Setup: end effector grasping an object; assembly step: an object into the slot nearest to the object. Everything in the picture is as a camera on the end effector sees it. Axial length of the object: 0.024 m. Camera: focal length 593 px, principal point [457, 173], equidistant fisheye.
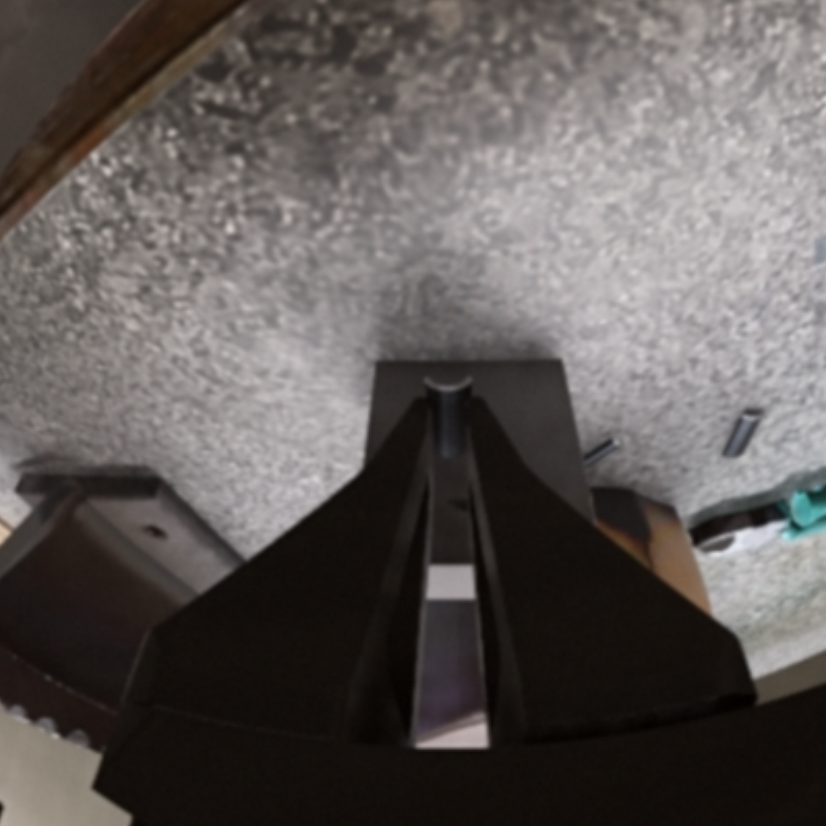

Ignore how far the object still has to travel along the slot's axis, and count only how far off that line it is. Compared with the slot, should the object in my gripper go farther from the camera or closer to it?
It should go closer to the camera.

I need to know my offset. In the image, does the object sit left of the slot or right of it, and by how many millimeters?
Left of it, 4.1 mm

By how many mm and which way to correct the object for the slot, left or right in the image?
4.1 mm right

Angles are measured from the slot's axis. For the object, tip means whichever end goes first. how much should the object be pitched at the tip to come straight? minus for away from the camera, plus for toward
+4°

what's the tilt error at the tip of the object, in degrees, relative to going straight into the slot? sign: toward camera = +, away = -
-4°

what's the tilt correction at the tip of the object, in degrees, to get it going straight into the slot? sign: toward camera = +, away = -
+4°
